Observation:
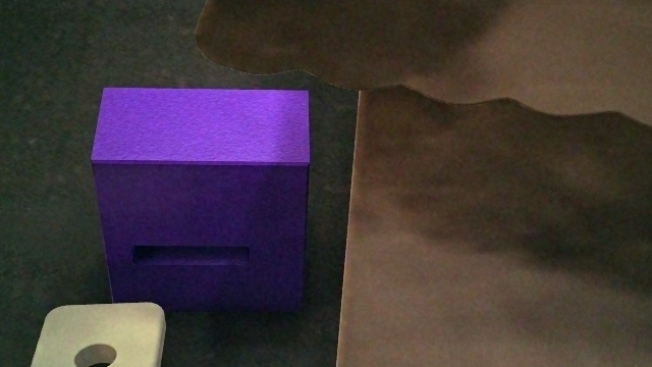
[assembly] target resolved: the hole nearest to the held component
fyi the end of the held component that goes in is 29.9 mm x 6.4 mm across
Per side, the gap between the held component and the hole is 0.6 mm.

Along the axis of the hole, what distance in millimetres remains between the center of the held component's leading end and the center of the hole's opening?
16.7 mm

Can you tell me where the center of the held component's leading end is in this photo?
(107, 311)

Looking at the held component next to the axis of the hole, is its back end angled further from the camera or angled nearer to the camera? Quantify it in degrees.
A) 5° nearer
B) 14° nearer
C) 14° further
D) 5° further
B

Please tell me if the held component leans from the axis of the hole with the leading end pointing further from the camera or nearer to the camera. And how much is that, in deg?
14° further

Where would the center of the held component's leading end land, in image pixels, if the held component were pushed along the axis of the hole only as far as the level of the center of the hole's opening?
(114, 261)

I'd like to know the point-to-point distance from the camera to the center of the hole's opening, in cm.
29.2 cm

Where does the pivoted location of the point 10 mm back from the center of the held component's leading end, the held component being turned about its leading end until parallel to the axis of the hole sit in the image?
(102, 343)

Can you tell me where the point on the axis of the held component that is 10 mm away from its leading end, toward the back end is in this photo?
(101, 336)

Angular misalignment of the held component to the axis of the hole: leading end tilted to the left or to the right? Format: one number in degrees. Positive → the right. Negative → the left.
2

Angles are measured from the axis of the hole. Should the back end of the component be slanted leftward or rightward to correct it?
It should be slanted rightward.

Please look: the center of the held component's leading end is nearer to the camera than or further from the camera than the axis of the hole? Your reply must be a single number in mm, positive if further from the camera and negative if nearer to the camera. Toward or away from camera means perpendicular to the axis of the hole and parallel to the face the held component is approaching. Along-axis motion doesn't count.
5.5

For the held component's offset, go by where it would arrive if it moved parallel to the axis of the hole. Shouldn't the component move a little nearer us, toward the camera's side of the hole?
Yes

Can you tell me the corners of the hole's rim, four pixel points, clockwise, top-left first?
(130, 245), (249, 246), (249, 265), (133, 264)

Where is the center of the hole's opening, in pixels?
(191, 255)

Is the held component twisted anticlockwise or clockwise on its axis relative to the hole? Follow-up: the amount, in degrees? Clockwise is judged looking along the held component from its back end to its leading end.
4° anticlockwise

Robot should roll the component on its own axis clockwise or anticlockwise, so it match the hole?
clockwise
